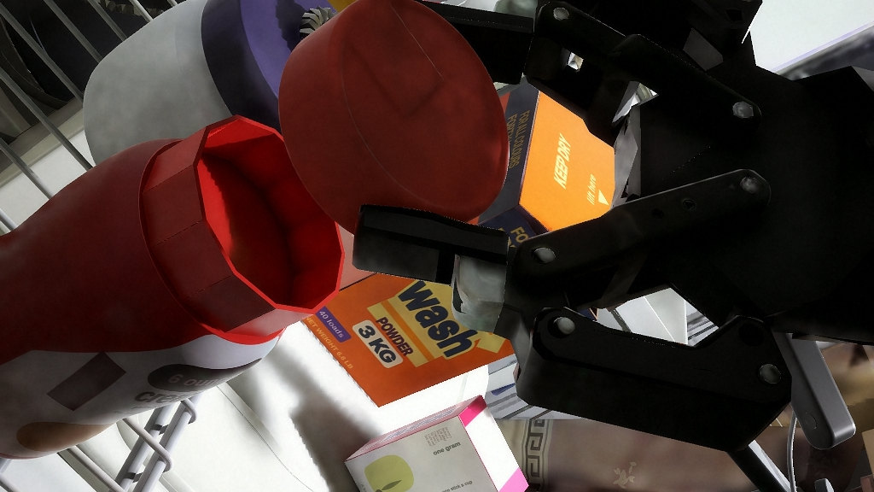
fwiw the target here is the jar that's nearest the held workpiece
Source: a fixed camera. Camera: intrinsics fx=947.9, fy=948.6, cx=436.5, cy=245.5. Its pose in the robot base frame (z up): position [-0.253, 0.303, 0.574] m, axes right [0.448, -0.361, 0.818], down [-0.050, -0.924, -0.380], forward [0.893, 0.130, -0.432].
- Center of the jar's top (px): x=276, y=212
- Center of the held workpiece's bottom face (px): x=373, y=137
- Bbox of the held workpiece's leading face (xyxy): [276, 29, 457, 249]
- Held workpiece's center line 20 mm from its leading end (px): x=423, y=108

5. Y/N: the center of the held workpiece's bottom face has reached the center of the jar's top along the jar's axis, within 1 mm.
No
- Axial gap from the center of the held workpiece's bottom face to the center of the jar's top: 27.0 mm
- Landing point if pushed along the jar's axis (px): x=298, y=178
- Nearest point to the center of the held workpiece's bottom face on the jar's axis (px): x=355, y=170

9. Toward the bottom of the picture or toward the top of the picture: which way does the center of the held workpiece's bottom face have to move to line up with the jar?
Down

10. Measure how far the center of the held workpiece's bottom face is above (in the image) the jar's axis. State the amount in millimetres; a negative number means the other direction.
5.2

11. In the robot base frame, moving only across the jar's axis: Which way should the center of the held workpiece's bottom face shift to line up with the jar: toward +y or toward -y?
-y

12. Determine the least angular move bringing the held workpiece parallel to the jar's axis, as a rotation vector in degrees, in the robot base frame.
[-3, 16, 0]

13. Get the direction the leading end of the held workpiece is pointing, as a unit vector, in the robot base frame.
[0.28, 0.05, -0.96]

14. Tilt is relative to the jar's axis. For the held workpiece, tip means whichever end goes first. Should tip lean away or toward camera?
toward

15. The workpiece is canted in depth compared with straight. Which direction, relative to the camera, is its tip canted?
Away from the camera

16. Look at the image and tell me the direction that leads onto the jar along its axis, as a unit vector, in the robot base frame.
[0.00, 0.00, -1.00]

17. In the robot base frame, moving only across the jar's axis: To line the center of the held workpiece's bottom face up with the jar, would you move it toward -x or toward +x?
-x

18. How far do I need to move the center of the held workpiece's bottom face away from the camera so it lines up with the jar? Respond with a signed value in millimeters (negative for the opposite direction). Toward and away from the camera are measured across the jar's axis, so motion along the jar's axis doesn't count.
-18.5

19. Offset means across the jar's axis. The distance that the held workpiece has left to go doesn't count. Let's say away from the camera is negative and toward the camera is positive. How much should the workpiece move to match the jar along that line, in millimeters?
+18.5 mm
